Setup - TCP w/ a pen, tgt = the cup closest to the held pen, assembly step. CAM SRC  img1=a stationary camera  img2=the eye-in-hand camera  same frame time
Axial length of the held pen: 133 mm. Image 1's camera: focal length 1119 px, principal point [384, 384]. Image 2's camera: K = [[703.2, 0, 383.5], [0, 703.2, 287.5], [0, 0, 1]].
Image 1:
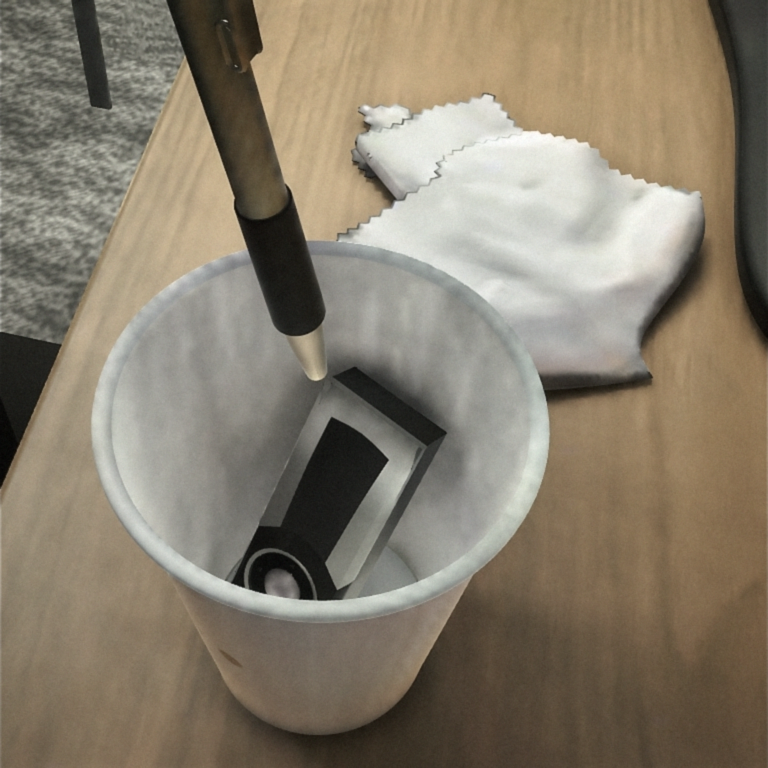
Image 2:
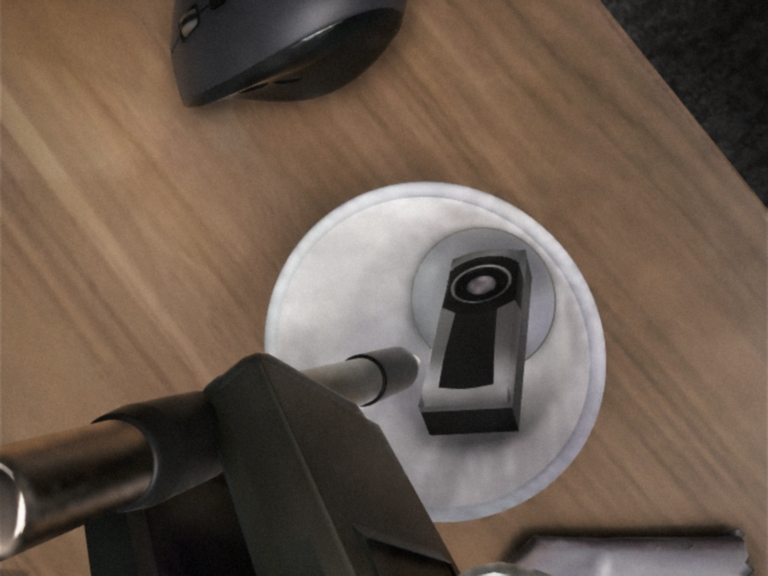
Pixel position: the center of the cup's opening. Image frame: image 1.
[322, 404]
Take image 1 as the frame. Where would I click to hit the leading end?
[316, 371]
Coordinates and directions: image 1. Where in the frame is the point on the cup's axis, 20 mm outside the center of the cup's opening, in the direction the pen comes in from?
[323, 341]
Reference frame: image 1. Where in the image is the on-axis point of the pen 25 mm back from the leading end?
[291, 292]
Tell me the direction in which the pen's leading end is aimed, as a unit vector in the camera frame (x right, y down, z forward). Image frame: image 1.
[0.12, 0.52, 0.84]
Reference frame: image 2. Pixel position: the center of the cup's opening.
[422, 357]
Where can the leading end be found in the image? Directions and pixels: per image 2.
[412, 363]
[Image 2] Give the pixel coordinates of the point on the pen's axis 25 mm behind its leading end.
[390, 371]
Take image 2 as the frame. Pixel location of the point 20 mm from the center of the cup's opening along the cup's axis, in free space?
[401, 377]
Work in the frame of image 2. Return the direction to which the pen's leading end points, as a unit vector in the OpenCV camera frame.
[0.22, 0.04, 0.97]
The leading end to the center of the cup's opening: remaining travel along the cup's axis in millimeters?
11.6 mm
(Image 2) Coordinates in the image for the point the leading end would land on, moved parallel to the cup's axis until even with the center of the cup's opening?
[423, 353]
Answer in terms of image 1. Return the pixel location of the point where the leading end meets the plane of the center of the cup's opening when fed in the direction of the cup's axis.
[316, 406]
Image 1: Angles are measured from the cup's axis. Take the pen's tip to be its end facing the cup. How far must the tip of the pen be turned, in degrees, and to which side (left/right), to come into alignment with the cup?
10 degrees, left
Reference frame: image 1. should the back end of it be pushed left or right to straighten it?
right
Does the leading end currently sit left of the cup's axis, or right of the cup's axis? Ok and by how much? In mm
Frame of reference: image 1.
1.2 mm left
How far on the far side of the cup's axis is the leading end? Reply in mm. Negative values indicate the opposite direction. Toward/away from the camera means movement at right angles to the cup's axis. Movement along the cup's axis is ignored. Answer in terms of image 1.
-0.6
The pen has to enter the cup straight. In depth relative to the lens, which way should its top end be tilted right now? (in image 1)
Away from the lens
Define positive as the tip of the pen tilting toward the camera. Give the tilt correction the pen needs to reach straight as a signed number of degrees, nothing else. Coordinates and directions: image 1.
4
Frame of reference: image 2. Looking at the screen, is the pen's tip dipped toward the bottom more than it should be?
Yes
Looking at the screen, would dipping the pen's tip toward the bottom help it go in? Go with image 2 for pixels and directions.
No
